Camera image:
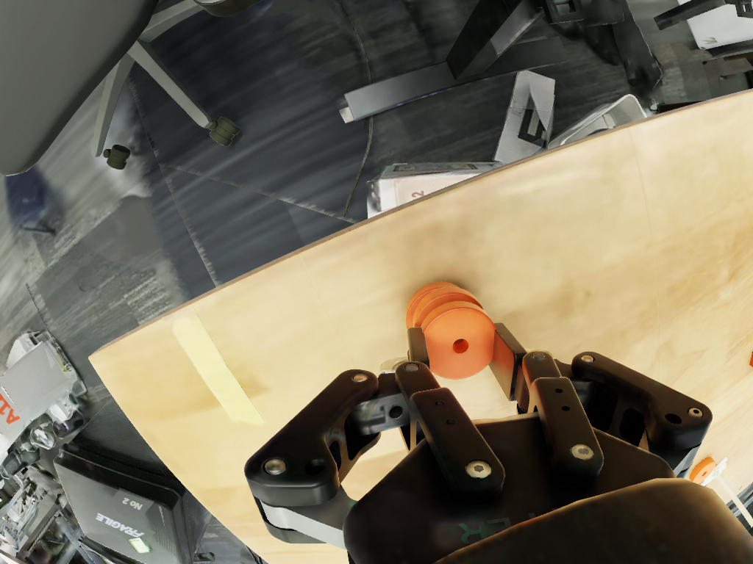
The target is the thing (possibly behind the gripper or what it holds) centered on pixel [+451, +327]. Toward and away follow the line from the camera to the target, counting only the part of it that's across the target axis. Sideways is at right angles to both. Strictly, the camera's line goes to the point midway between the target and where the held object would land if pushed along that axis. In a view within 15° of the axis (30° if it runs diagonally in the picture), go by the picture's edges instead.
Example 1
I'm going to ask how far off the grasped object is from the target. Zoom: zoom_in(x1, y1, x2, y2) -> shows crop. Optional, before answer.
zoom_in(380, 270, 500, 390)
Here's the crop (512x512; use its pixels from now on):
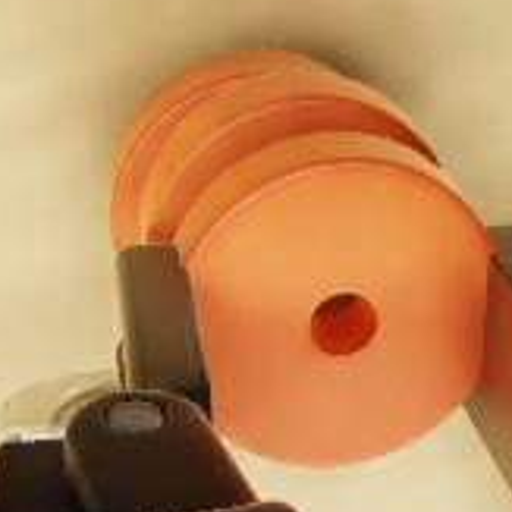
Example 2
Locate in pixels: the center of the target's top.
[304, 246]
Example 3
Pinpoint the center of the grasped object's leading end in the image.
[324, 283]
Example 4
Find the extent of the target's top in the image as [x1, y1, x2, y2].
[146, 96, 457, 384]
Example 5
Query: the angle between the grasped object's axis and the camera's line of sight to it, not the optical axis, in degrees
26°
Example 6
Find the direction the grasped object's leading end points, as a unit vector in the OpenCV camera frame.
[0.03, -0.26, 0.96]
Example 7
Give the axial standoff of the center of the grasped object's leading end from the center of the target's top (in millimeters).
6.1 mm
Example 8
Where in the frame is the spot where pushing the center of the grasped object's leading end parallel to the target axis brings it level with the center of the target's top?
[314, 260]
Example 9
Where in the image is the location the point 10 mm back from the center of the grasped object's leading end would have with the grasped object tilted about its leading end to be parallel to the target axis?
[341, 325]
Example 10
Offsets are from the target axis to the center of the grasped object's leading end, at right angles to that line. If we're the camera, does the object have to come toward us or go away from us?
toward us
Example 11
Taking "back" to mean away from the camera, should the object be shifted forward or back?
forward
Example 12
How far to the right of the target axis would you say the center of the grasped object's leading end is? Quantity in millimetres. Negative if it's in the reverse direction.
0.5
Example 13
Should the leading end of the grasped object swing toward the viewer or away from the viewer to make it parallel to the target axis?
Toward
